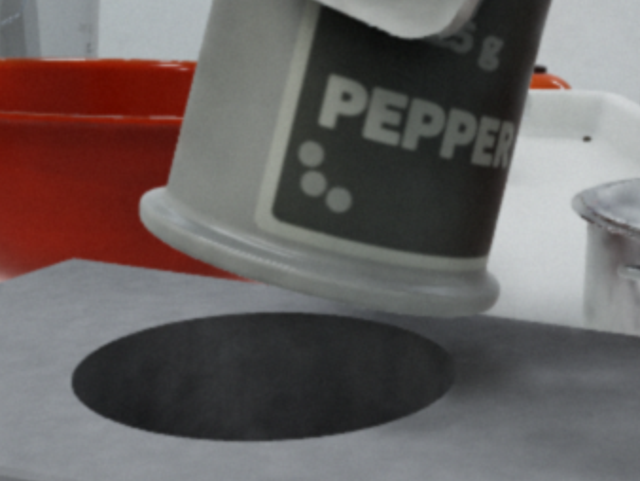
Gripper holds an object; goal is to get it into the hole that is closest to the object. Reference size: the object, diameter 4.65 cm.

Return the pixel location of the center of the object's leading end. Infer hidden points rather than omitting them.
[324, 259]
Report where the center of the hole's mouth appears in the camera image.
[272, 366]
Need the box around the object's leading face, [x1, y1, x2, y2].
[137, 206, 495, 319]
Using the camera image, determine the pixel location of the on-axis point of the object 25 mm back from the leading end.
[370, 68]
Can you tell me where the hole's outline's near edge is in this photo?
[268, 441]
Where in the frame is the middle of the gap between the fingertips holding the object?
[394, 32]
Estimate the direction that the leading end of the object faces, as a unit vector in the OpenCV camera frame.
[-0.28, 0.93, 0.23]
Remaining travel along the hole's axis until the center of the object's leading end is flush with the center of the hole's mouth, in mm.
13.6 mm
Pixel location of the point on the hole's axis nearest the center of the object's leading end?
[269, 265]
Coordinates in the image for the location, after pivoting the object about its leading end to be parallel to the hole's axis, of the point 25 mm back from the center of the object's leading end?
[322, 60]
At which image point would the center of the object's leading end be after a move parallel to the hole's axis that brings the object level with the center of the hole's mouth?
[325, 357]
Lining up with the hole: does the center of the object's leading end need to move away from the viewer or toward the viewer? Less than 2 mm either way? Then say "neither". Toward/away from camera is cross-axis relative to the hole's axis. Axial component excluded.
toward
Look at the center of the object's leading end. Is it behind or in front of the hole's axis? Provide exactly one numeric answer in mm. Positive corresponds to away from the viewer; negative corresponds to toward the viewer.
3.1
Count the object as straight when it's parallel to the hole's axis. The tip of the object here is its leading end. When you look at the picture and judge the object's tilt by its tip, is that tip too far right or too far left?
The tip is too far left.
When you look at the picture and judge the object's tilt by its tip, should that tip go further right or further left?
The tip should go further right.
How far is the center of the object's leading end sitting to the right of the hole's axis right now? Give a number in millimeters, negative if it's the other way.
6.9
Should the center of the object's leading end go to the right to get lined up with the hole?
no
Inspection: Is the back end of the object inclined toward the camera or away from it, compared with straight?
The back end is inclined 2° away from the camera.
